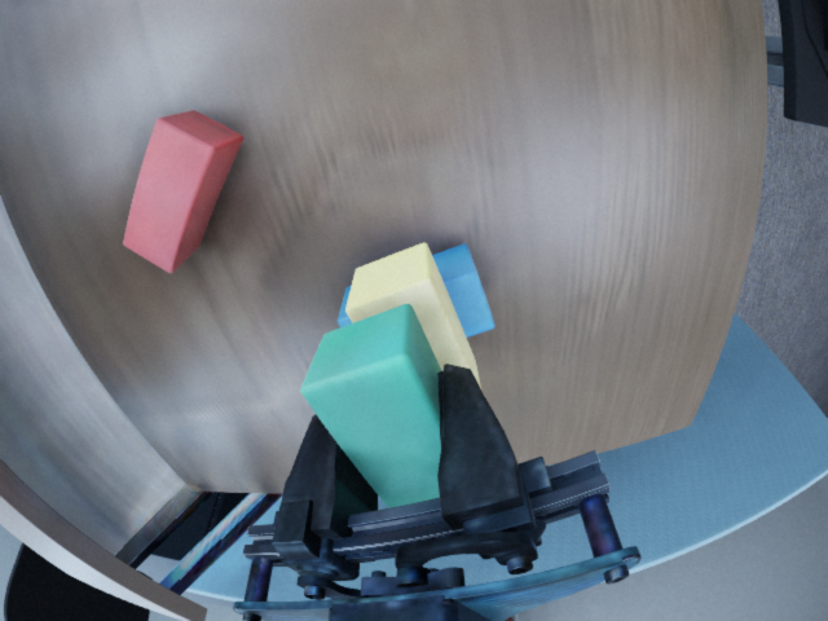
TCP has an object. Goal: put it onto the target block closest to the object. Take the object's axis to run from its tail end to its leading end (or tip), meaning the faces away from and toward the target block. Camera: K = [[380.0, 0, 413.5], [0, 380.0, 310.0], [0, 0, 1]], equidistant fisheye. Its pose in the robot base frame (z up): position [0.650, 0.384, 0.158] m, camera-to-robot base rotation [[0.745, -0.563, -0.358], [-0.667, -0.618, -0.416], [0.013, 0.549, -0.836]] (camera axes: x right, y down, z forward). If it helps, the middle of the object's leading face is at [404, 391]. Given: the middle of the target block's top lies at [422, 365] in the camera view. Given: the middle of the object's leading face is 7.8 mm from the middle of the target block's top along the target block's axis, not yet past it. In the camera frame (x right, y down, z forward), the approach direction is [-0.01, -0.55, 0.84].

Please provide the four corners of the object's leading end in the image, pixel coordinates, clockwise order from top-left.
[322, 332], [410, 299], [473, 437], [400, 457]
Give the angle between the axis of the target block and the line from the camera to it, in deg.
42 deg
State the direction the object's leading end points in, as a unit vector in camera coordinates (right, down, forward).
[0.02, -0.44, 0.90]
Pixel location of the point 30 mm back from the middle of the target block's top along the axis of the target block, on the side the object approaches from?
[425, 433]
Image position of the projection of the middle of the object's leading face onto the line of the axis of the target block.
[423, 381]
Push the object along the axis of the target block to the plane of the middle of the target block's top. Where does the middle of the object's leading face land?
[404, 375]
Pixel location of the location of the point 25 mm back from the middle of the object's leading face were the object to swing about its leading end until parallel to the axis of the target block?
[404, 451]
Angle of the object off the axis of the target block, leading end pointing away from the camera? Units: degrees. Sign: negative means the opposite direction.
7
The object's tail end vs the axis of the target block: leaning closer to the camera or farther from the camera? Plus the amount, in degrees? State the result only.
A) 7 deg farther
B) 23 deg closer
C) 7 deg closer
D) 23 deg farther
C
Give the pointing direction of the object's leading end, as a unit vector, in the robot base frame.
[-0.06, -0.11, -0.99]
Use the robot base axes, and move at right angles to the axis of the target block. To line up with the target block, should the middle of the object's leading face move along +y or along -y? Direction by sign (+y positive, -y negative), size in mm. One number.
-1
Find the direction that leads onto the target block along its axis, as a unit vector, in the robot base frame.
[0.00, 0.00, -1.00]
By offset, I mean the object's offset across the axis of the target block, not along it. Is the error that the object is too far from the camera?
Yes
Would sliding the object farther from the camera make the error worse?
Yes
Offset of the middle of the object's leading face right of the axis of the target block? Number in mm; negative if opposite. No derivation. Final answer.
-6
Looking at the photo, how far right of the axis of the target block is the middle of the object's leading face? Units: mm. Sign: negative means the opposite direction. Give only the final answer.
-6
